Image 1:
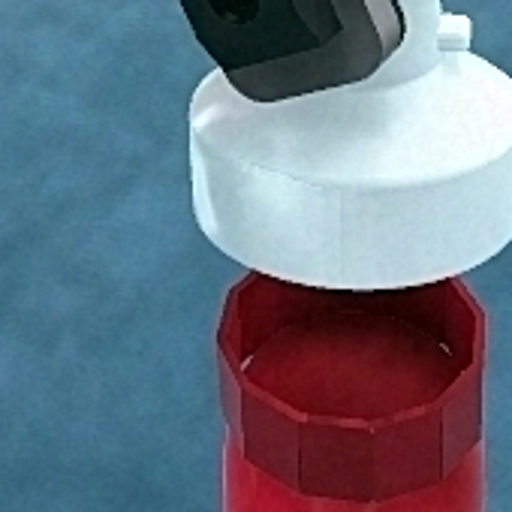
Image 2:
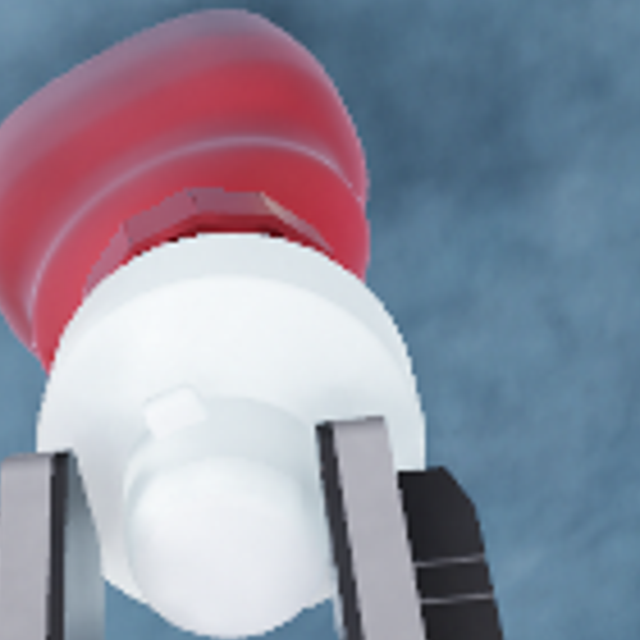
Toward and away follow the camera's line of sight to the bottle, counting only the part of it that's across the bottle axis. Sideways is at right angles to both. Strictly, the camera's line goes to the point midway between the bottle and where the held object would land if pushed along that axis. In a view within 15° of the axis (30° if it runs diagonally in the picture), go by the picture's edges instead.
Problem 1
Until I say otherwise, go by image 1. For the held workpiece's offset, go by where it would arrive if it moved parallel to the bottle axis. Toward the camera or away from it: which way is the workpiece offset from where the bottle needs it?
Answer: Away
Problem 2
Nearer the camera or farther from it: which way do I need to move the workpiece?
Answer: Nearer the camera.
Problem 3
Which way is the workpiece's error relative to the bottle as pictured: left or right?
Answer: Right
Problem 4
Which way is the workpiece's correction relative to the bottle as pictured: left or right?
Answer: Left
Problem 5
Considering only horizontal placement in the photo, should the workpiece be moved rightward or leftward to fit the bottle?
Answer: It should be moved leftward.
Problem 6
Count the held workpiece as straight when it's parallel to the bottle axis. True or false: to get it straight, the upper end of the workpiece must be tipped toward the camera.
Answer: True
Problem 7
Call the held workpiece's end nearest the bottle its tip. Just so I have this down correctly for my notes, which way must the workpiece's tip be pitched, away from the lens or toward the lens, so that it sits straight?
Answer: Away
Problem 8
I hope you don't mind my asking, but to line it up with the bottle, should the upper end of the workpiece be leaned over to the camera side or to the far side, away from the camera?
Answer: Camera side
